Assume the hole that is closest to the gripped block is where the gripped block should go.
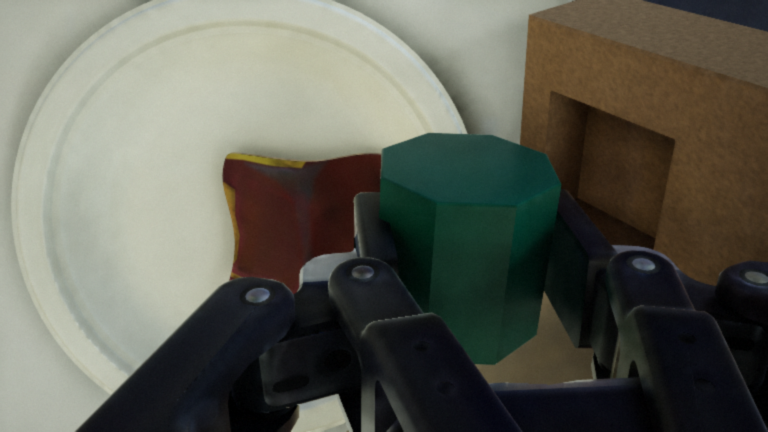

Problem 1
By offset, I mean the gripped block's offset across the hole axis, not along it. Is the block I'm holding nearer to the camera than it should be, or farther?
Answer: It's nearer than it should be.
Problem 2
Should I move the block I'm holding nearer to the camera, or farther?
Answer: I should move it farther.
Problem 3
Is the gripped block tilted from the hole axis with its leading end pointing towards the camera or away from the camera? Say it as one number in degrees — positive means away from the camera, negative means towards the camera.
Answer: 11
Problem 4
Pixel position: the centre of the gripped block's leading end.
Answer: (509, 218)
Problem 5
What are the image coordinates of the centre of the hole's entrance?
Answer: (598, 183)
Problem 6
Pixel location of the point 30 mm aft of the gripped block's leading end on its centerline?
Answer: (427, 260)
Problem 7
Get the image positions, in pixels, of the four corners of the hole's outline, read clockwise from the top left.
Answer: (550, 89), (675, 139), (647, 278), (539, 216)
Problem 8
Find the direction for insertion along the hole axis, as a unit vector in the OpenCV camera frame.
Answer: [0.81, -0.35, 0.47]
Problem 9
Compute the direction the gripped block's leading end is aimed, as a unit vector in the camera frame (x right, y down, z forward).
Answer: [0.71, -0.31, 0.63]
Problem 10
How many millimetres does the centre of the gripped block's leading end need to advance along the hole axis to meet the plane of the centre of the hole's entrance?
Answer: 32 mm
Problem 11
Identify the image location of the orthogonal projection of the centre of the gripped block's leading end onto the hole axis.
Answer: (511, 225)
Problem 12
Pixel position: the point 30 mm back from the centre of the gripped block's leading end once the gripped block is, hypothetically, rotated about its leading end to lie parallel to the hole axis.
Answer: (413, 264)
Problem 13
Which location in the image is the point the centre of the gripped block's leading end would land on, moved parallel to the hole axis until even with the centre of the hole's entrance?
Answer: (596, 176)
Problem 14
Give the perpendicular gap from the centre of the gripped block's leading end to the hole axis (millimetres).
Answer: 2 mm
